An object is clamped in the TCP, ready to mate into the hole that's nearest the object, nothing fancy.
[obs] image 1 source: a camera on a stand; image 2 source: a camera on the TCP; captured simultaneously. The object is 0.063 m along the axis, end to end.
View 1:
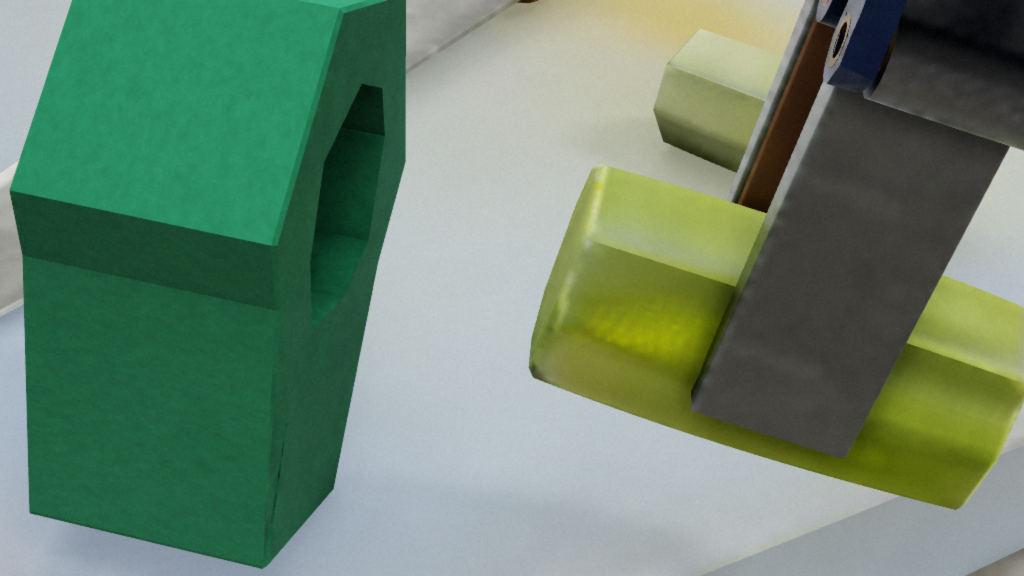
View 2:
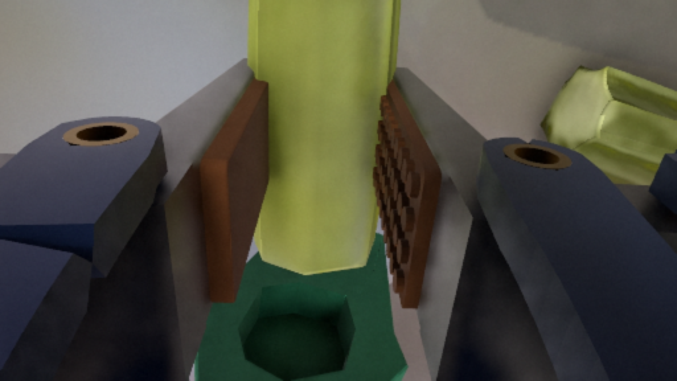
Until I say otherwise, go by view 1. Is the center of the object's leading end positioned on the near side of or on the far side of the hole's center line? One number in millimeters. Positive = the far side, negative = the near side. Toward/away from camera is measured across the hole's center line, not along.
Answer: 1.5
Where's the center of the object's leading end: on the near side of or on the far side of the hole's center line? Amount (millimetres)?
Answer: Far side, 1.5 mm
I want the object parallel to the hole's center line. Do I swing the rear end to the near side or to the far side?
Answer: Near side
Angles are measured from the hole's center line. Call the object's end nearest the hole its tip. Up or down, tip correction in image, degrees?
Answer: Down 8°
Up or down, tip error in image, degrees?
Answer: Up 8°
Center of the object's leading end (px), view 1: (562, 259)
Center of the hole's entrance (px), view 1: (349, 198)
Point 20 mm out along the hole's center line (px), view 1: (487, 227)
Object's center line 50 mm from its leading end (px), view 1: (899, 378)
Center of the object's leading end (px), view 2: (315, 242)
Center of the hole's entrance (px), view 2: (298, 327)
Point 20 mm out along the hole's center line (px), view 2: (309, 281)
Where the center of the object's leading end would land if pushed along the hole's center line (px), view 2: (298, 319)
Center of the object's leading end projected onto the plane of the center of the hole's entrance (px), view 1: (348, 215)
